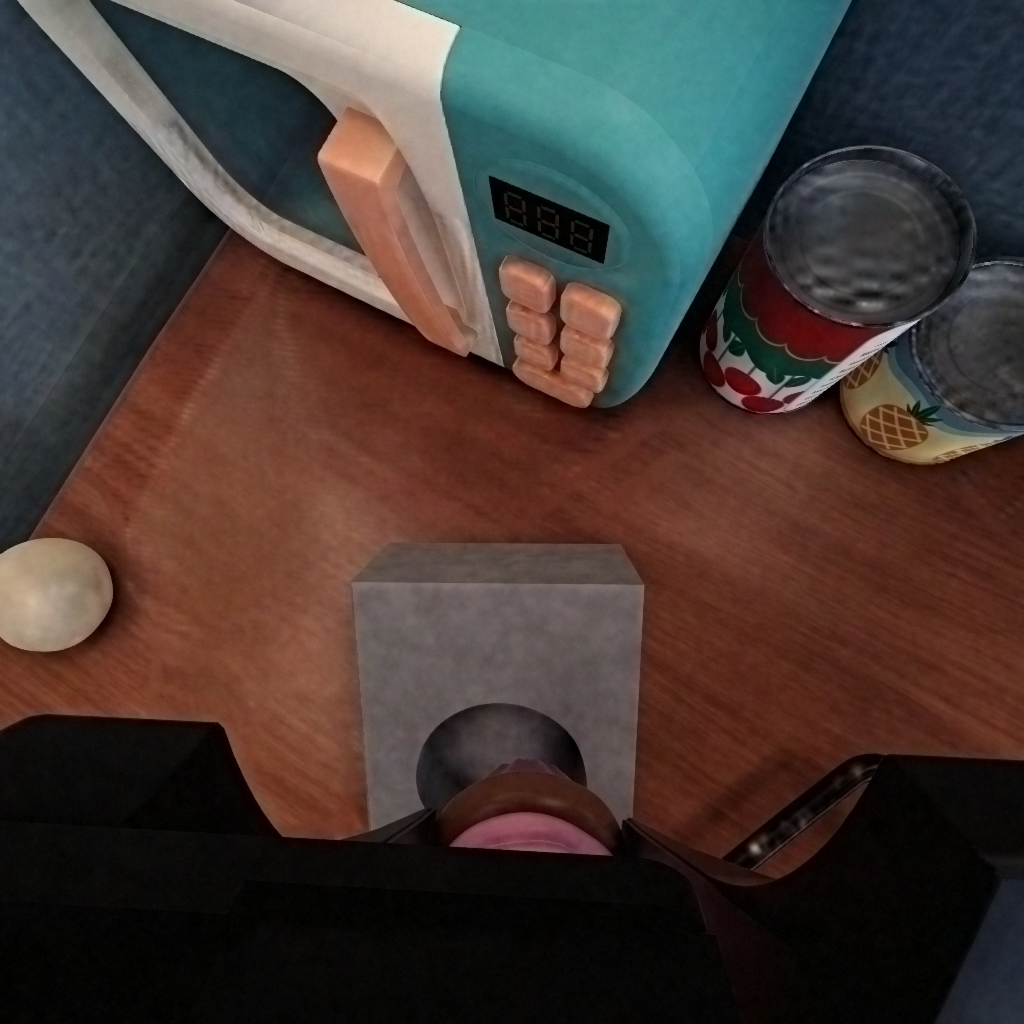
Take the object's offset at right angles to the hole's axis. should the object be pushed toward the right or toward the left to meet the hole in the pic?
toward the left
